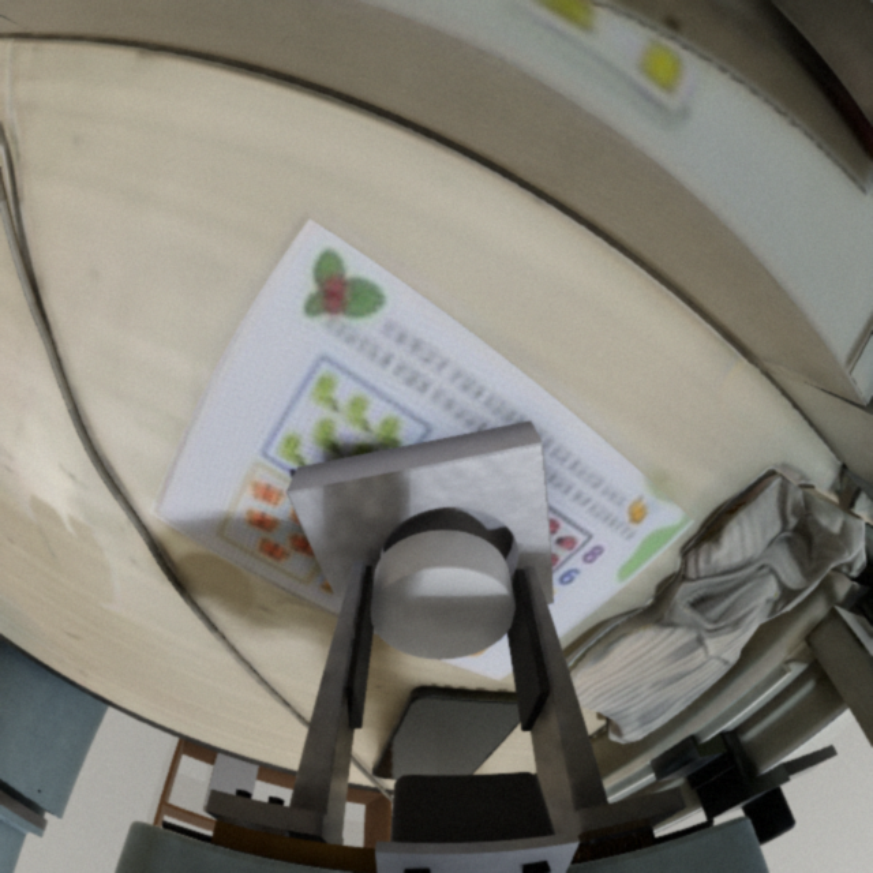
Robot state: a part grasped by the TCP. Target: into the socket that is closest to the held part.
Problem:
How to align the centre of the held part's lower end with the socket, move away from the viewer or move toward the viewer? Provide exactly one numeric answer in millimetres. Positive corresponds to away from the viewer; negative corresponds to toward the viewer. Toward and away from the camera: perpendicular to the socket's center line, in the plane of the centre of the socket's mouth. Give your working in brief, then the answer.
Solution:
Leading end at (441, 582), socket at (450, 563)
Gap along the axis ≈ 5.4 mm
Pushed straight in, it lands at (441, 572)
Its miss has a component of 8.7 px away from the viewer
Scale that way ≈ 1.8 px/mm
Offset = 8.7 / 1.8 = 4.8 mm
=> -4.8
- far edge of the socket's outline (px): (453, 608)
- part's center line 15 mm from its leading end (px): (443, 610)
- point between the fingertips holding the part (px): (443, 593)
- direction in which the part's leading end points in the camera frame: [-0.02, -0.44, 0.90]
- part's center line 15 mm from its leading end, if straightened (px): (443, 610)
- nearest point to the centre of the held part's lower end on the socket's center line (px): (450, 572)
